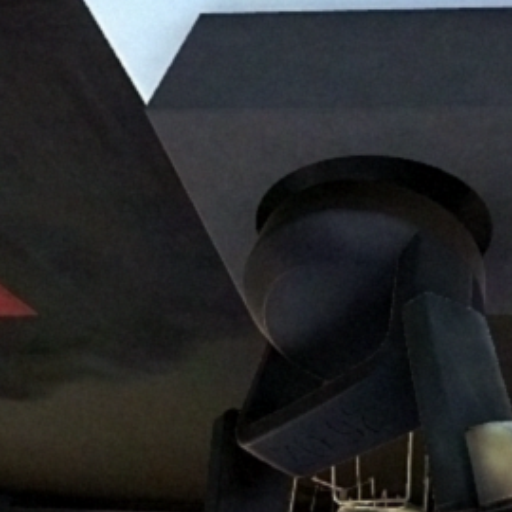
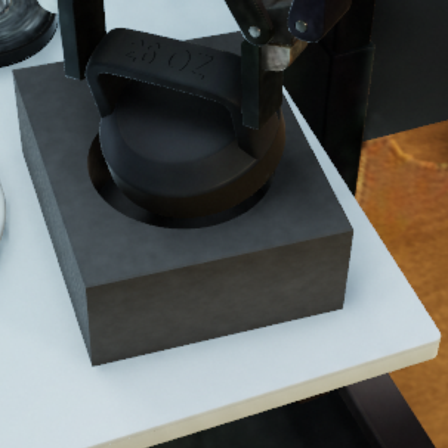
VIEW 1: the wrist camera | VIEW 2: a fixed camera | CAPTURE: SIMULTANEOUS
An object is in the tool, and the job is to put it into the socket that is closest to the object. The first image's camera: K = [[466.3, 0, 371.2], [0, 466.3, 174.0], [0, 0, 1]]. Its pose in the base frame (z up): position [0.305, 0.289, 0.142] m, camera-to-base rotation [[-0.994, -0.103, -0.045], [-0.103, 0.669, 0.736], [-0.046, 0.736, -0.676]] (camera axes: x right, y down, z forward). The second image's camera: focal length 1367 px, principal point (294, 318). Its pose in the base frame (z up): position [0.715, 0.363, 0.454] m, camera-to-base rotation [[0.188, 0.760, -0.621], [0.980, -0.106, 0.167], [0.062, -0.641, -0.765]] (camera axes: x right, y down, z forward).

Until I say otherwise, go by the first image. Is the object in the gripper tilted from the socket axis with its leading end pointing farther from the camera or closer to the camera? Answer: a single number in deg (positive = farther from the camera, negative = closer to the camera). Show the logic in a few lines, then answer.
If it were straight, the object would be seen about 59° from end-on
It's seen about 46° from end-on
Its back end leans 59 - 46 = 13° closer to the camera, so its leading end points farther from the camera
Answer: +13
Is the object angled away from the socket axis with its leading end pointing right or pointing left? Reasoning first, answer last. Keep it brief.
Leading end at (368, 272)
50 mm back along its center line: (334, 416)
If it were straight, that would be at (358, 439)
The difference has a component of 24.2 px left
At about 3.92 px/mm, that's 24.2 / 3.92 = 6.2 mm
Its back end leans asin(6.2 / 50) = 7° that way, so its leading end points right
Answer: Right
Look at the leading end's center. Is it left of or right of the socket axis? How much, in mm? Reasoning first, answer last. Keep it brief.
Leading end at (368, 272), socket at (373, 237)
Gap along the axis ≈ 10.2 mm
Pushed straight in, it lands at (369, 247)
Its miss has a component of 2.8 px left
Scale that way ≈ 2.89 px/mm
Offset = 2.8 / 2.89 = 1.0 mm
Answer: Left, 1.0 mm
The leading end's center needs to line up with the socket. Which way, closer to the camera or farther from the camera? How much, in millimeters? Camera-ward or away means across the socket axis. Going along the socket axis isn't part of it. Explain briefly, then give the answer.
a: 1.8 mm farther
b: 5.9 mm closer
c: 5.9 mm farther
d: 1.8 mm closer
The first image: leading end at (368, 272), socket at (373, 237)
The second image: leading end at (196, 143), socket at (182, 161)
Let g be the gap along the axis, d the offset away from the first image's camera, and s the offset to the right in the first image
s ≈ -1.0 mm
In the first image it looks 11.8 mm out along the axis: 0.82 g + 0.57 d = 11.8
In the second image it looks 6.0 mm across the axis (right is positive): 0.98 d - 0.21 s = 6.0
Solving: g = 10.3 mm, d = 5.9 mm
Answer: b
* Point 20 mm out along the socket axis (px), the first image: (370, 290)
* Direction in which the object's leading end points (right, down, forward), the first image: [0.16, -0.54, 0.83]
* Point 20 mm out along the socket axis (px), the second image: (182, 125)
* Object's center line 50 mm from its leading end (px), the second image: (170, 66)
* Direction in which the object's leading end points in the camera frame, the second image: [0.14, 0.49, 0.86]
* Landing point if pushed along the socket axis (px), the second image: (196, 160)
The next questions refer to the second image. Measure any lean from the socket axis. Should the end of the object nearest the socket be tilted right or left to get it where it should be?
left
